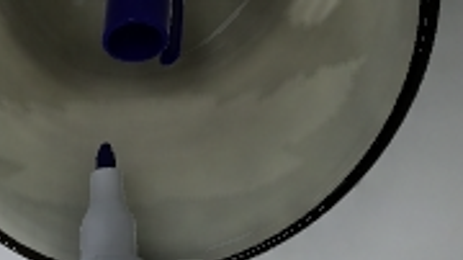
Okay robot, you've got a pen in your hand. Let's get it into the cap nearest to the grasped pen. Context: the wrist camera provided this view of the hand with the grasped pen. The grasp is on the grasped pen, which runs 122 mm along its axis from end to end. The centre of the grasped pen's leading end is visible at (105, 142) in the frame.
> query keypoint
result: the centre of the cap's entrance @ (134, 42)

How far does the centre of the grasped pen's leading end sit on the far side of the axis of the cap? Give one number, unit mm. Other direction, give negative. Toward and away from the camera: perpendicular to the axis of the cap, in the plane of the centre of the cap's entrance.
-3.2
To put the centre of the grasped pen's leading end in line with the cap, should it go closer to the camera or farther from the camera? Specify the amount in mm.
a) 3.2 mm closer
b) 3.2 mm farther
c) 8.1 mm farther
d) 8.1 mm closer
b
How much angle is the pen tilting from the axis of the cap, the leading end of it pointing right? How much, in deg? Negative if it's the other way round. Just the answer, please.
-7.0
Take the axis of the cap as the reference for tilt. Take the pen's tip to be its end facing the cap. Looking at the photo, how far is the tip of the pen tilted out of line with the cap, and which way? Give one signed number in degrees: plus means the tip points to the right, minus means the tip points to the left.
-7.0°
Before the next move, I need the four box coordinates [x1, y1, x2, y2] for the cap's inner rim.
[106, 23, 163, 59]
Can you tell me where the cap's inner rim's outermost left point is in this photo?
(106, 41)
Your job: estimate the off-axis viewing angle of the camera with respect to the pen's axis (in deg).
64.3 degrees
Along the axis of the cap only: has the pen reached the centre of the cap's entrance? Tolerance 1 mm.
No
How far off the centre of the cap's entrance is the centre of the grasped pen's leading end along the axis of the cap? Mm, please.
26.9 mm
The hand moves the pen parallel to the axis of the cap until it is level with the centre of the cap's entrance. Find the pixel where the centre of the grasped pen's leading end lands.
(115, 32)
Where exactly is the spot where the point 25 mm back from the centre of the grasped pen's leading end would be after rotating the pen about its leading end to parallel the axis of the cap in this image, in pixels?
(95, 247)
